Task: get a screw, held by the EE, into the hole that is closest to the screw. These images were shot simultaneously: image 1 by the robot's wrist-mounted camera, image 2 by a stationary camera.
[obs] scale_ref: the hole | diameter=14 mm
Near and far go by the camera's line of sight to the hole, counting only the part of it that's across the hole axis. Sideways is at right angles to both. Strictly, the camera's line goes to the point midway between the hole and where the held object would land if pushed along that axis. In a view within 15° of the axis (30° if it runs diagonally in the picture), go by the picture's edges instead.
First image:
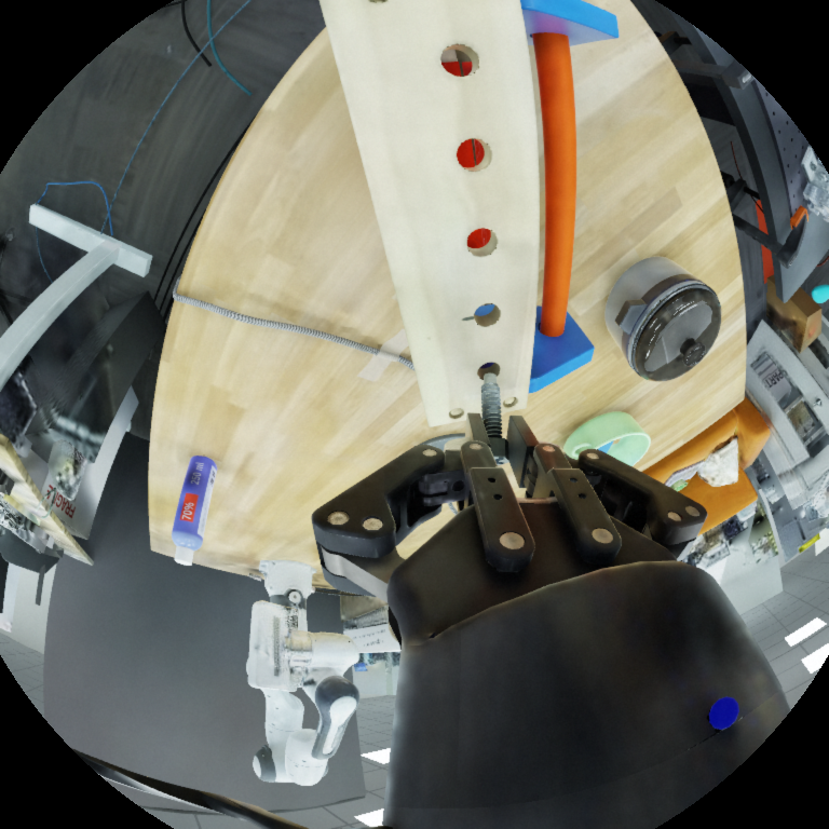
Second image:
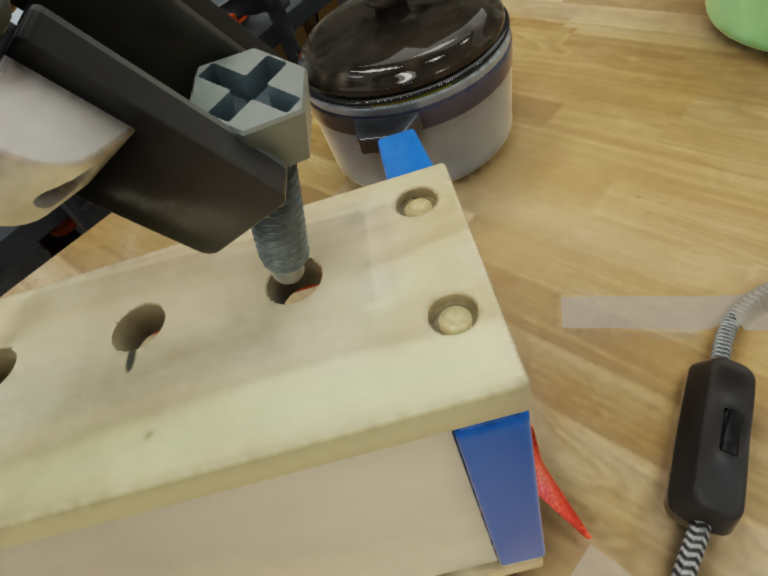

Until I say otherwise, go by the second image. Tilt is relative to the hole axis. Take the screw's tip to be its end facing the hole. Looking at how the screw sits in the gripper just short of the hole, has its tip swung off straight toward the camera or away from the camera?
Its tip has swung 16° away from the camera.
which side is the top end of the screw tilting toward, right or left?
right
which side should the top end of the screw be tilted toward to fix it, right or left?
left
